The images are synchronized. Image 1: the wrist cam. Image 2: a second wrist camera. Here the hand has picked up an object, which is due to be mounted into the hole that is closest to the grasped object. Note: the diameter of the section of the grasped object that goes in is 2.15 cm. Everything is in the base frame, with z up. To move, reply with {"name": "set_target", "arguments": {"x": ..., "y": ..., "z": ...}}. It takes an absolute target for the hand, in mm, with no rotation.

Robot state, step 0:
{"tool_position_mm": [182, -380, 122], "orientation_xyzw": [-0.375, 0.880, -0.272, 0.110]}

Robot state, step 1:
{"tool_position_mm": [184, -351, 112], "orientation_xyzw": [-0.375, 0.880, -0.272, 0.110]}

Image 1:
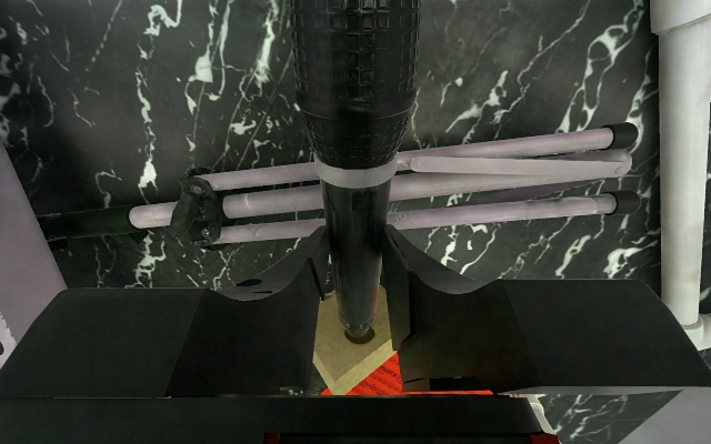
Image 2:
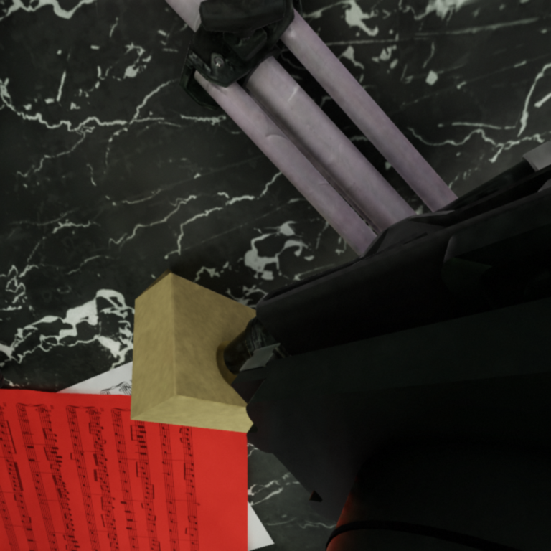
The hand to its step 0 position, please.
{"name": "set_target", "arguments": {"x": 182, "y": -380, "z": 122}}
